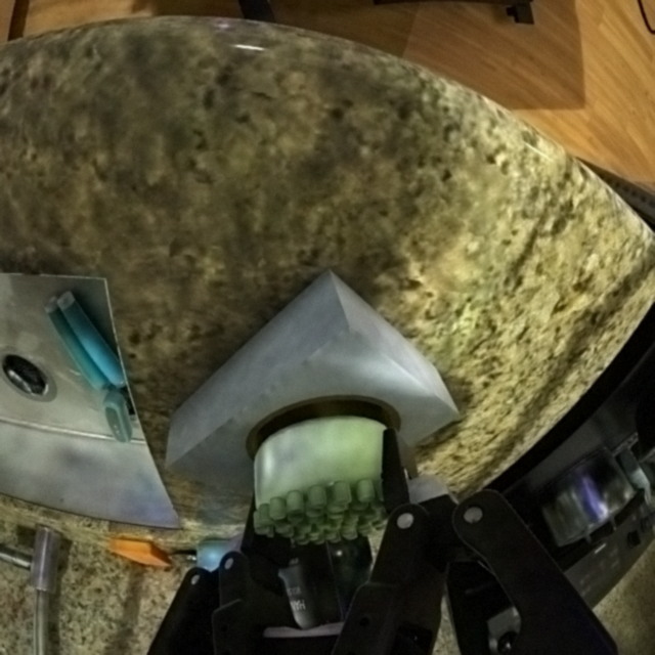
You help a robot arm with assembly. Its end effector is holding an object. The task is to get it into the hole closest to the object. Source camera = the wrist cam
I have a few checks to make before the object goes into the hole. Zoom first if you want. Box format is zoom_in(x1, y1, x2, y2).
zoom_in(200, 350, 470, 620)
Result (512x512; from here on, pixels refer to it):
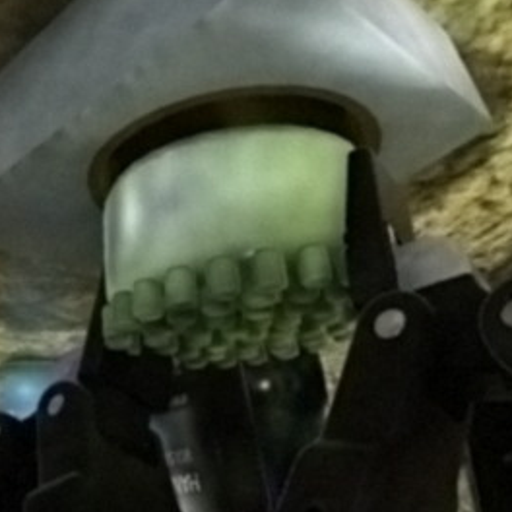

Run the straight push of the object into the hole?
Not yet. Shift the object 2.5 mm toward the viewer. Then slide it straight in.

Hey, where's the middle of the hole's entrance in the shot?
(237, 176)

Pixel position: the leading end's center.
(238, 191)

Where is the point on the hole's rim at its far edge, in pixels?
(248, 230)

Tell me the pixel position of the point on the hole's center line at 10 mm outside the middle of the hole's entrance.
(245, 215)

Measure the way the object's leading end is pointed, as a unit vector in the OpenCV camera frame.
[-0.15, -0.64, 0.76]

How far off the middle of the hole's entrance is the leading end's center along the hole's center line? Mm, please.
2.5 mm

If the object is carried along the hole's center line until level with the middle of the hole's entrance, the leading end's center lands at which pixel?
(236, 182)

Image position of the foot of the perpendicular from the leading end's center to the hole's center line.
(239, 186)
